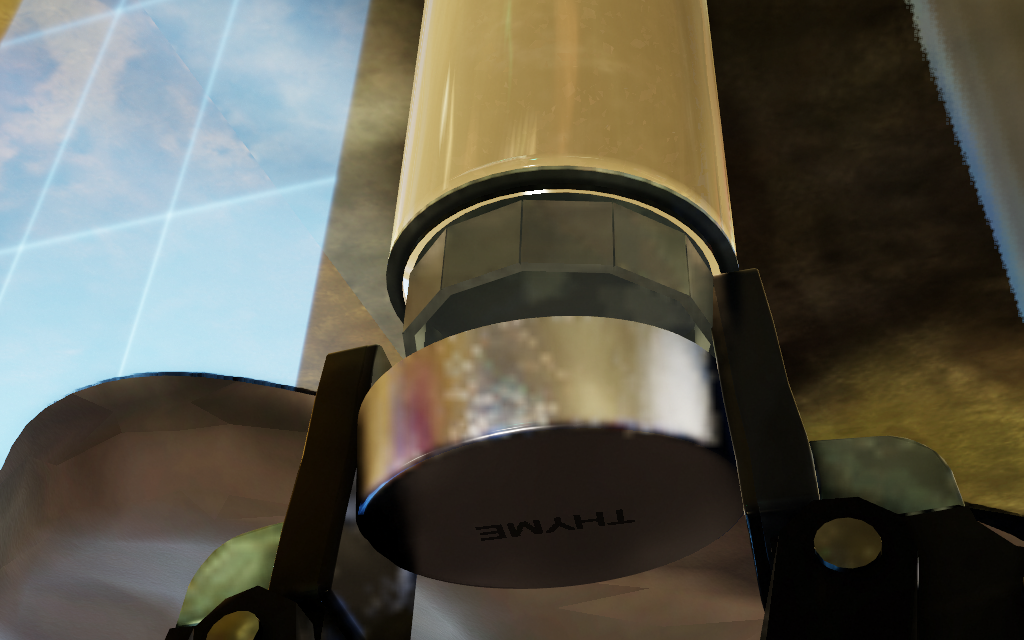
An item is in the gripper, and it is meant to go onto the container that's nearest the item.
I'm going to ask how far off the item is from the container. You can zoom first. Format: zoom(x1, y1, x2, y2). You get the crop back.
zoom(230, 30, 840, 640)
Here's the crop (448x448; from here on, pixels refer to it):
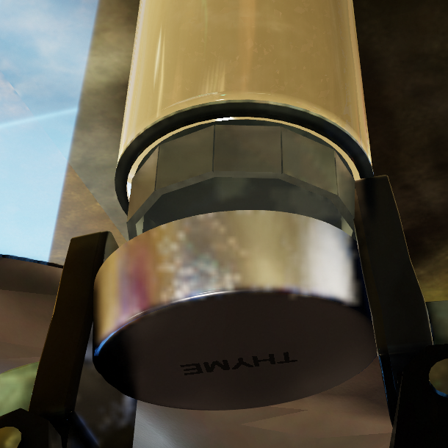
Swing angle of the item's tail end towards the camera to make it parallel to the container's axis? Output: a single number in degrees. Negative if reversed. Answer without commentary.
2
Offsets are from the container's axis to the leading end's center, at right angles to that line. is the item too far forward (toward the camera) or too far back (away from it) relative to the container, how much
too far back, 3 mm
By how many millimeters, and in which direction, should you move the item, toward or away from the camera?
3 mm toward the camera
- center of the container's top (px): (242, 243)
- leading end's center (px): (231, 287)
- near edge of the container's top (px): (244, 169)
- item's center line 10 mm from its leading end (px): (237, 345)
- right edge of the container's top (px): (360, 245)
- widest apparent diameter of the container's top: 233 px
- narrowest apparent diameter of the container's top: 130 px
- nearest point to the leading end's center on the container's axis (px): (242, 276)
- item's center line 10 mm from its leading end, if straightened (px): (230, 344)
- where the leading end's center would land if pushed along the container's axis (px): (232, 254)
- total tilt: 6°
